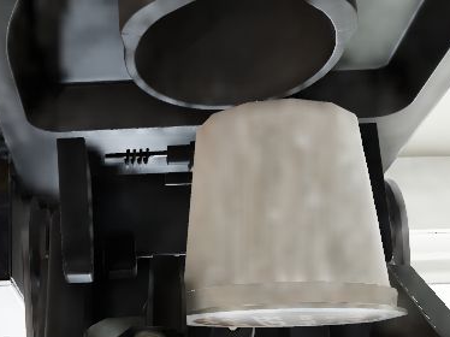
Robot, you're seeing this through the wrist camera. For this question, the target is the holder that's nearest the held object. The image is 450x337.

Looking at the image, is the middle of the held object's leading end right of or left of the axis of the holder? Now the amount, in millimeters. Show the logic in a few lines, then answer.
Leading end at [276, 126], holder at [234, 54]
Gap along the axis ≈ 16.5 mm
Pushed straight in, it lands at [267, 65]
Its miss has a component of 31.7 px right
Scale that way ≈ 4.31 px/mm
Offset = 31.7 / 4.31 = 7.4 mm
So: Right, 7.4 mm
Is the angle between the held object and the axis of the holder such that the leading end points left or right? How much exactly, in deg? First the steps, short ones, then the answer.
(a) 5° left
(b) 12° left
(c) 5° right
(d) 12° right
Leading end at [276, 126]
30 mm back along its center line: [283, 255]
If it were straight, that would be at [293, 249]
The difference has a component of 11.2 px left
At about 4.62 px/mm, that's 11.2 / 4.62 = 2.4 mm
Its tail end leans asin(2.4 / 30) = 5° that way, so its leading end points right
So: c
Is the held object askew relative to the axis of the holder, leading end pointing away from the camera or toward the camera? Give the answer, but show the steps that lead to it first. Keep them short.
Leading end at [276, 126]
30 mm back along its center line: [283, 255]
If it were straight, that would be at [293, 249]
The difference has a component of 5.6 px away from the camera
At about 1.35 px/mm, that's 5.6 / 1.35 = 4.1 mm
Its tail end leans asin(4.1 / 30) = 8° that way, so its leading end points toward the camera
So: Toward
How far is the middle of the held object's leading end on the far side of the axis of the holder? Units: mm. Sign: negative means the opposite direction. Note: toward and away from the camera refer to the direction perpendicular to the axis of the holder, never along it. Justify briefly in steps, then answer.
Leading end at [276, 126], holder at [234, 54]
Gap along the axis ≈ 16.5 mm
Pushed straight in, it lands at [267, 65]
Its miss has a component of 16.7 px away from the camera
Scale that way ≈ 2.33 px/mm
Offset = 16.7 / 2.33 = 7.2 mm
So: 7.2
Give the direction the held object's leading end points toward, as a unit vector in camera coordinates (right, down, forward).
[-0.02, -0.98, 0.20]
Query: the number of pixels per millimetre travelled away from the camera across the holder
2.4
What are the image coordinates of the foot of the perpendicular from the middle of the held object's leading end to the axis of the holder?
[242, 117]
